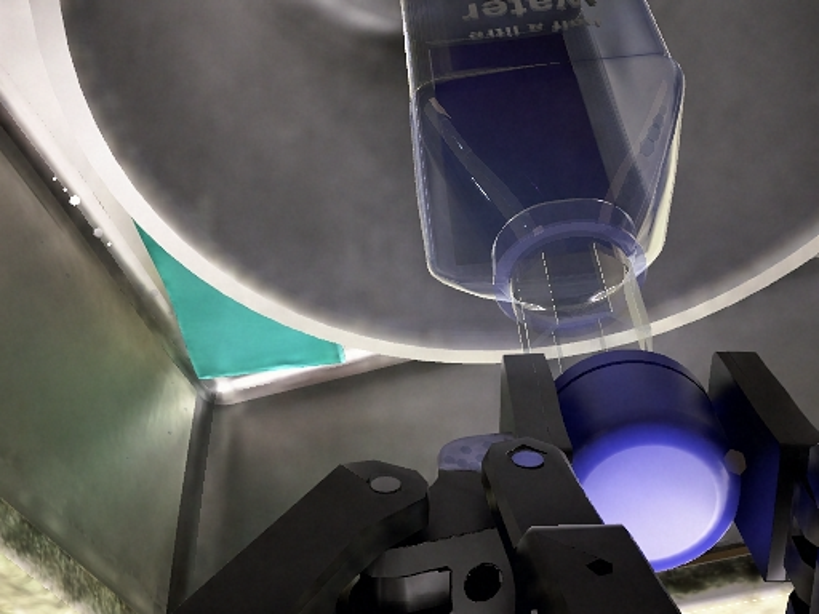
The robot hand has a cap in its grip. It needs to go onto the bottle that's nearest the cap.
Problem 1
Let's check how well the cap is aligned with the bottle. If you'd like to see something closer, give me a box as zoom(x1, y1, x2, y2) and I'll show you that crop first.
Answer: zoom(360, 194, 780, 614)
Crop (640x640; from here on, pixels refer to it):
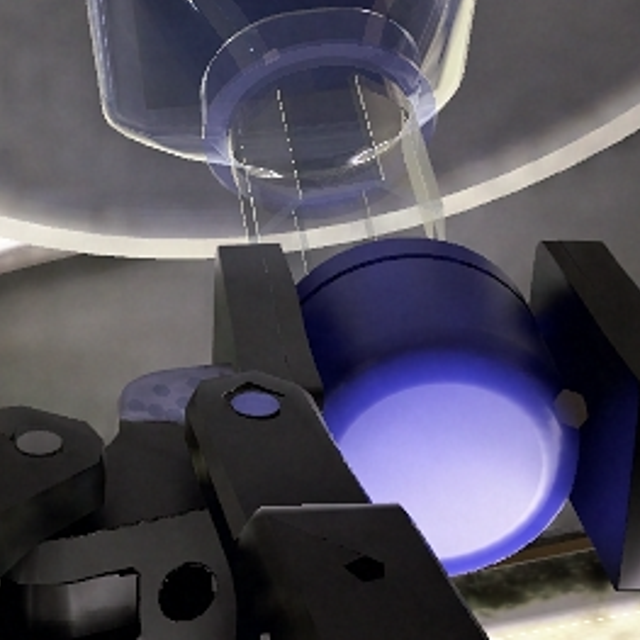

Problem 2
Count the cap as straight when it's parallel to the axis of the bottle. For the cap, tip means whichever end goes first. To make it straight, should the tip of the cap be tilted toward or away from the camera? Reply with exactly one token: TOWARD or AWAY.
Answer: TOWARD

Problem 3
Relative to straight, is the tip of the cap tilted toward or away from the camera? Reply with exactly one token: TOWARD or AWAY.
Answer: AWAY

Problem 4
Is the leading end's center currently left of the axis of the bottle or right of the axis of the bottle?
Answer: right

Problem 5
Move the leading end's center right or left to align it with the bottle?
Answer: left

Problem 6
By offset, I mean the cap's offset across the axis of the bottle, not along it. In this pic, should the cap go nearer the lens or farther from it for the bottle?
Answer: Farther
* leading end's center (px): [399, 357]
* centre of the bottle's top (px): [347, 248]
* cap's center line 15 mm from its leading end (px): [422, 430]
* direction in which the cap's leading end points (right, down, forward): [0.03, -0.41, 0.91]
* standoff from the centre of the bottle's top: 19.0 mm
